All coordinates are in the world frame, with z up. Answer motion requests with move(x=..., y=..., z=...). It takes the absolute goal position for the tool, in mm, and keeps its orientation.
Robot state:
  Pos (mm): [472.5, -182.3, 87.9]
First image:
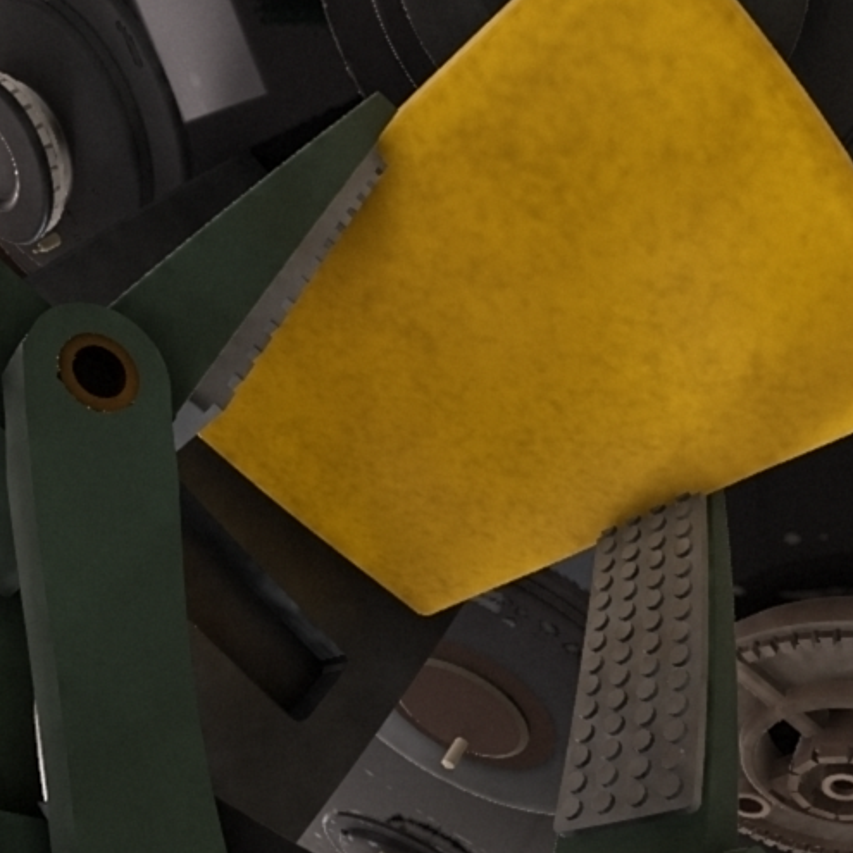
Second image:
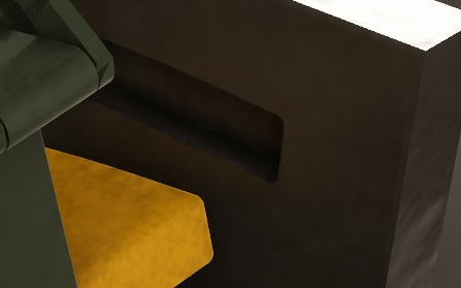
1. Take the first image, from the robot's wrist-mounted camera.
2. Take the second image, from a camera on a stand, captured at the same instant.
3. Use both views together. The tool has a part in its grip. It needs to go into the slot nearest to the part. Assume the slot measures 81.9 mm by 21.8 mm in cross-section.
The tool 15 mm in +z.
move(x=472.5, y=-182.3, z=102.9)
